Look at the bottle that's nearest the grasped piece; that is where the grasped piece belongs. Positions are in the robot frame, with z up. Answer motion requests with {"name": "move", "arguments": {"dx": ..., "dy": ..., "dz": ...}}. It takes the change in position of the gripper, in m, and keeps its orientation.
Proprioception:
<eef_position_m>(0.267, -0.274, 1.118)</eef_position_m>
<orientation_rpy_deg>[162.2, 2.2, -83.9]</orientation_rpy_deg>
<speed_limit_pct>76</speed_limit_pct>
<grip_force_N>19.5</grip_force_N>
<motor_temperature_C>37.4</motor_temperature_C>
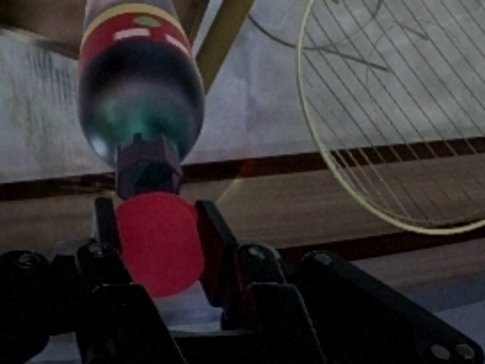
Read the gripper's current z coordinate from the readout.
1.118 m
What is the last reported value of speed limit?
76%
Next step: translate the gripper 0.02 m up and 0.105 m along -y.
{"name": "move", "arguments": {"dx": 0.000, "dy": -0.105, "dz": 0.020}}
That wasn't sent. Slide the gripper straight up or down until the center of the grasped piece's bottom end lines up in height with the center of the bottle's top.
{"name": "move", "arguments": {"dx": 0.000, "dy": 0.000, "dz": -0.017}}
